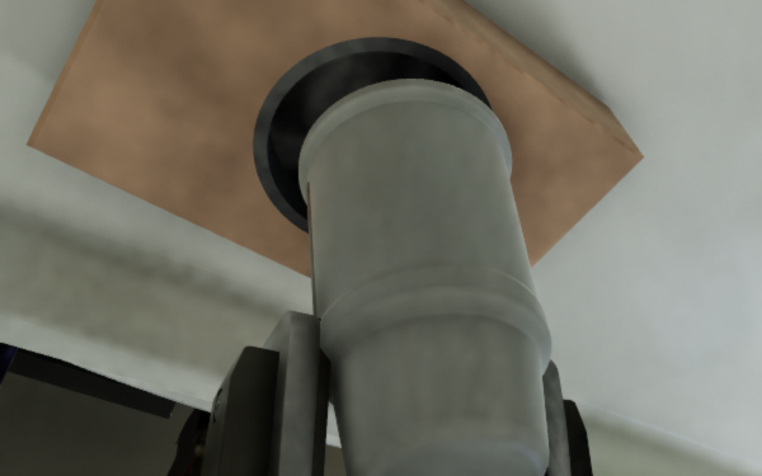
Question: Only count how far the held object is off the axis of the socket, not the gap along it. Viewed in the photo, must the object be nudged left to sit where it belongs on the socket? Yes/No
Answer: Yes

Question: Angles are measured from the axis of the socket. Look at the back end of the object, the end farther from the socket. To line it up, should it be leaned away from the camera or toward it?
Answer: Toward it

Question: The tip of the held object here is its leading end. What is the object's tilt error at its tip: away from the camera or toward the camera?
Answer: The tip is off by 8° toward the camera.

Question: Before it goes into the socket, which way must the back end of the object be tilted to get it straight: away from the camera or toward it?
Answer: The back end must be tilted 8° toward the camera.
